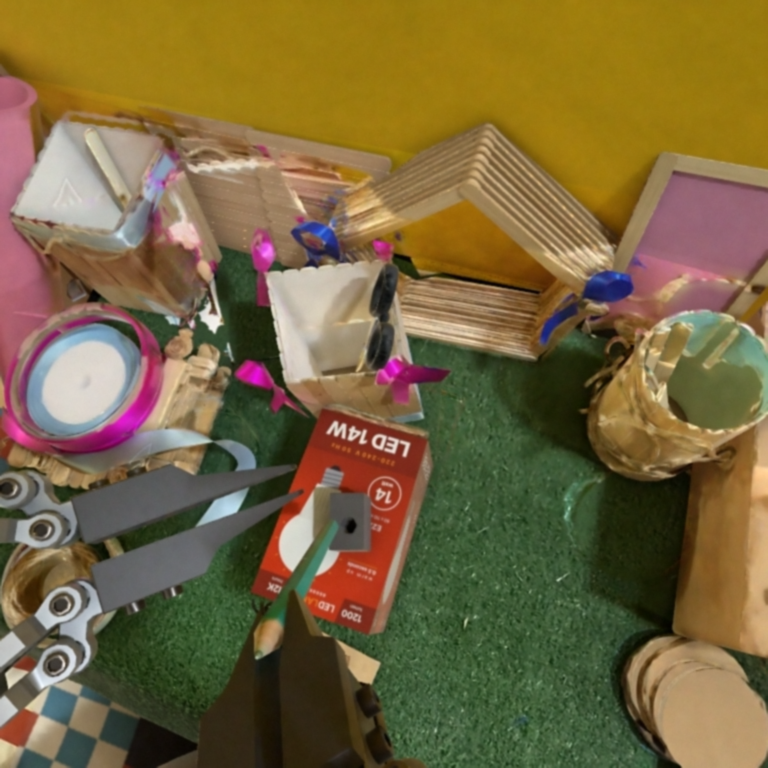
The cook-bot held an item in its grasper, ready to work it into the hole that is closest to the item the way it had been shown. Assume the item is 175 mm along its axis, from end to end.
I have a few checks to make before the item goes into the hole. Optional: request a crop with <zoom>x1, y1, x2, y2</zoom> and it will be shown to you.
<zoom>290, 490, 390, 590</zoom>
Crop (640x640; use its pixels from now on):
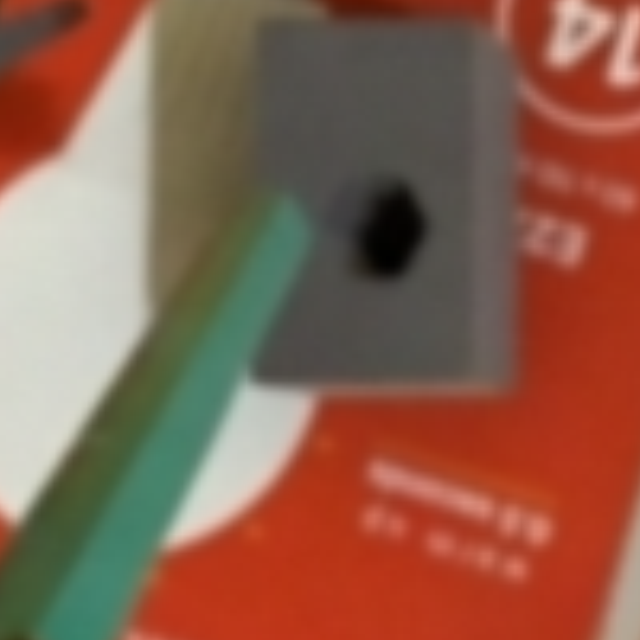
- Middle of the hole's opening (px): (373, 226)
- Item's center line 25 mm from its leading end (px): (232, 288)
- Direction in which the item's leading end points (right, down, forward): [0.00, 0.09, 1.00]
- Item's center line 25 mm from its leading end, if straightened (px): (190, 208)
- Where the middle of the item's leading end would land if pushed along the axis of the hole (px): (340, 262)

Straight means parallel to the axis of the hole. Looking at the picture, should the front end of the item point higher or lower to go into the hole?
lower

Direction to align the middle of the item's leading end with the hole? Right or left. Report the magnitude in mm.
3 mm right

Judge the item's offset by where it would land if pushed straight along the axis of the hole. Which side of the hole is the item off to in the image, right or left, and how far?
Left, 3 mm

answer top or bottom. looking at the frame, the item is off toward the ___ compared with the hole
bottom

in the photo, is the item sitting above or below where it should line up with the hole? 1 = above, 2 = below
2
